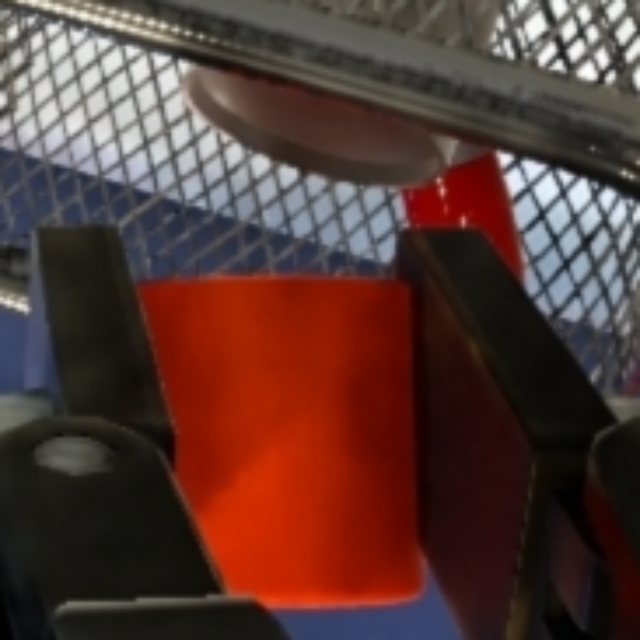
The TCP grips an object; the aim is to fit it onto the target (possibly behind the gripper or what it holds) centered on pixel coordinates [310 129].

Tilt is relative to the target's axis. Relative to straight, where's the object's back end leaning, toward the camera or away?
It's leaning away from the camera.
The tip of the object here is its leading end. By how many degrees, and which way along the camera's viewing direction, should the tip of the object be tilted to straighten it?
10° away from the camera
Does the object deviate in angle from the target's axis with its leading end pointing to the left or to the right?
left
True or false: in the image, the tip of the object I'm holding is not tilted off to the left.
False
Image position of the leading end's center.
(249, 289)
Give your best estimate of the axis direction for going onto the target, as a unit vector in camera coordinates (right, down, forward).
[0.37, -0.90, 0.23]
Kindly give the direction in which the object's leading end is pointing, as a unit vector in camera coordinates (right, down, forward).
[0.00, -0.99, 0.13]
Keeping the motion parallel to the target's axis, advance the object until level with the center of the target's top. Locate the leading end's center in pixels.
(307, 127)
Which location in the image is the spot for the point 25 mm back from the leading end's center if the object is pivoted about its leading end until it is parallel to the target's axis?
(148, 571)
